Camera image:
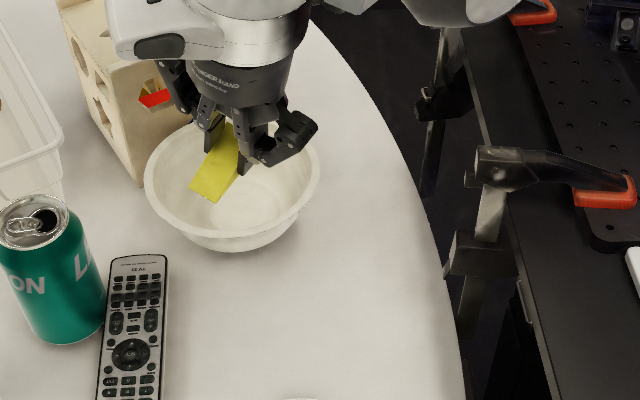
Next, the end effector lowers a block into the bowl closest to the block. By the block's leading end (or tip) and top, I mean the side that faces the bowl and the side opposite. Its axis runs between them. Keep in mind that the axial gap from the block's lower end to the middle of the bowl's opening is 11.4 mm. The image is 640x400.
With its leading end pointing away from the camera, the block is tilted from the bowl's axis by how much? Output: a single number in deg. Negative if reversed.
14.5
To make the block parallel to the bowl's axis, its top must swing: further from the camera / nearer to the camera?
Further
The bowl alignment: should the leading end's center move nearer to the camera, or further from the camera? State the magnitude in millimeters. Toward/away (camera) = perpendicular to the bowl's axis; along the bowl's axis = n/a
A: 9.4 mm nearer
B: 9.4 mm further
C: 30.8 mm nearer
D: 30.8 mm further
B
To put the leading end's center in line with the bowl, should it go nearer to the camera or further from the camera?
Further
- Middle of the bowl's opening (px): [232, 170]
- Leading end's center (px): [223, 170]
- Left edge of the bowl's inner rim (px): [152, 181]
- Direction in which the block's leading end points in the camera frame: [0.03, 0.48, 0.88]
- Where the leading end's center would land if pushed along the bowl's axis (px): [224, 179]
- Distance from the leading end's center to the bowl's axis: 12.4 mm
